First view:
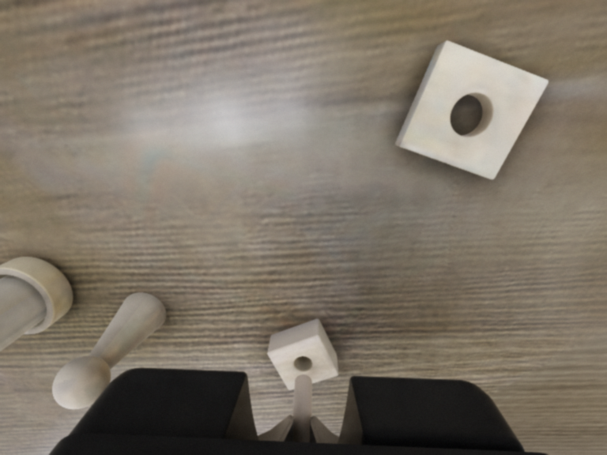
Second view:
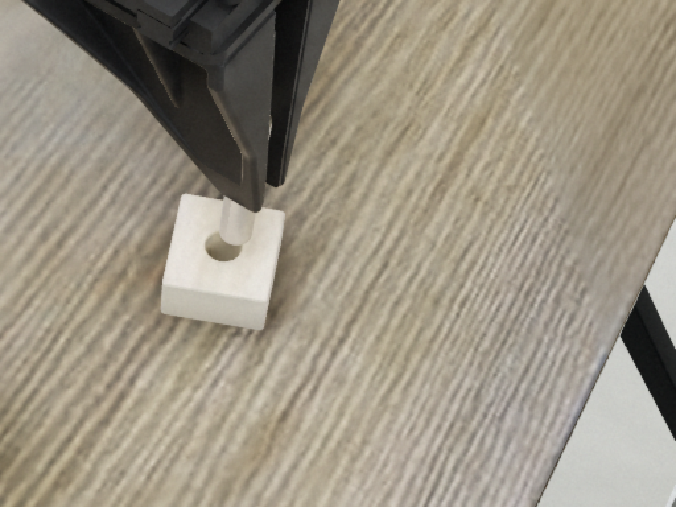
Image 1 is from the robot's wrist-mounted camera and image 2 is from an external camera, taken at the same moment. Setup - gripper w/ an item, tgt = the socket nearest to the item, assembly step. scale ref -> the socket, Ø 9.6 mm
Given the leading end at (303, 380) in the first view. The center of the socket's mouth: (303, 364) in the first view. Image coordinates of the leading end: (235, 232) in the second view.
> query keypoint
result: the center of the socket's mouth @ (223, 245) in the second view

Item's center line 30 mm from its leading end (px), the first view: (300, 437)
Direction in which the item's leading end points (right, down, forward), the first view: [0.04, -0.35, 0.94]
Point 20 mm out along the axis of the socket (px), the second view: (228, 201)
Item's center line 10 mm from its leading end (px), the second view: (238, 211)
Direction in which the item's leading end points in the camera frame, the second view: [-0.12, 0.55, 0.83]
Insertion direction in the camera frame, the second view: [-0.11, 0.56, 0.82]
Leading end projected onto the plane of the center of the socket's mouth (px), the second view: (233, 249)
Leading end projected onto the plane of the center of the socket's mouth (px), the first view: (303, 368)

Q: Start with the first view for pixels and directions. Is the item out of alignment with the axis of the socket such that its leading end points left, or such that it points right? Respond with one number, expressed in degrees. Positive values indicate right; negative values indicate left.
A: 0

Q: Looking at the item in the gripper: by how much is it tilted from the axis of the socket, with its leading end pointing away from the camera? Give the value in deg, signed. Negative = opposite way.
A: -1

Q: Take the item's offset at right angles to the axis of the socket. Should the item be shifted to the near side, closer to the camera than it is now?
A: Yes
